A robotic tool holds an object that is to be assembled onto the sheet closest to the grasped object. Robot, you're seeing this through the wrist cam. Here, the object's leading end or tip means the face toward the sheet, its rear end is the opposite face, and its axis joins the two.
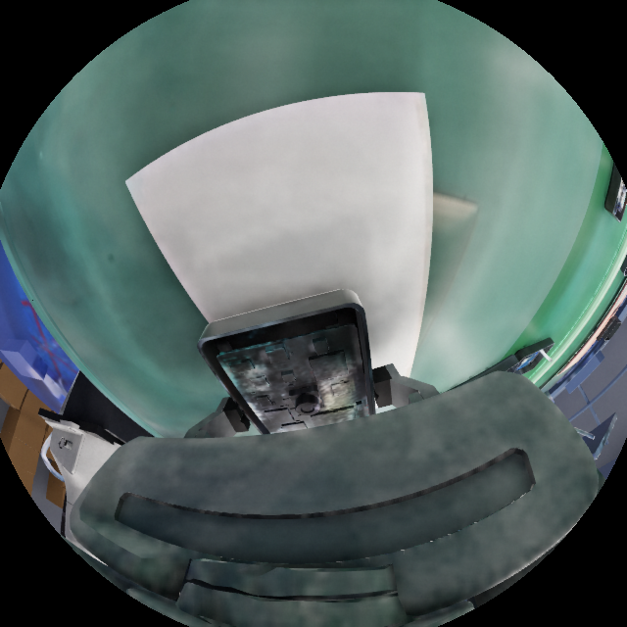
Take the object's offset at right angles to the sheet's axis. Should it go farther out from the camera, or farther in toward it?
Farther in toward the camera, 16.8 mm.

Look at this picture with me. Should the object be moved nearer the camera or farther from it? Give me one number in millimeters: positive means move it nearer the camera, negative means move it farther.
+16.8 mm

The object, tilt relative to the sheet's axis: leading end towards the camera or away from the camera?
Away

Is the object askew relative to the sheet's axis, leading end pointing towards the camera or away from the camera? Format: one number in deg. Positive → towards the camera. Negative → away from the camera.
-11

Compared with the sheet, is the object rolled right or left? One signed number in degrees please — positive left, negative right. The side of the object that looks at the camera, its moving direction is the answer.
0

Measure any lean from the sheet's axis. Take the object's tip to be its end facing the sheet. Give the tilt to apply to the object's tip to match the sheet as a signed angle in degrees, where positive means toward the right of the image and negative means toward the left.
-3°

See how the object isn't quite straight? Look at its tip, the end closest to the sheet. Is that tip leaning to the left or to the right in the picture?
Right

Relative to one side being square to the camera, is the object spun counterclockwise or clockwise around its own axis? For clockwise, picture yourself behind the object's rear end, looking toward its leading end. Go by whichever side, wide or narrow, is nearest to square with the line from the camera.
Counterclockwise

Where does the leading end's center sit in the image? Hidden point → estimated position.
(306, 386)

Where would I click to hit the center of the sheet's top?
(332, 345)

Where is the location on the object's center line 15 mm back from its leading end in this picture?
(307, 405)

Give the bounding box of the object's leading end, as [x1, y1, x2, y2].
[205, 284, 371, 437]

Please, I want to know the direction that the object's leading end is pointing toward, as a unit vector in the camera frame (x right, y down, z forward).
[-0.07, -0.53, 0.85]

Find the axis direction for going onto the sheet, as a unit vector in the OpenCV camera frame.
[-0.14, -0.67, 0.73]

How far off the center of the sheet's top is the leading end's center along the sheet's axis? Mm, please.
14.6 mm

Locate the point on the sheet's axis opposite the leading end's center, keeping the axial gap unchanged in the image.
(337, 365)

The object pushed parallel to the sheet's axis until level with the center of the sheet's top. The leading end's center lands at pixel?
(303, 367)

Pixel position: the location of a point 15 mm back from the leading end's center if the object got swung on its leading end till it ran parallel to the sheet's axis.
(309, 408)

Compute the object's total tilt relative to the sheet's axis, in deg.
11
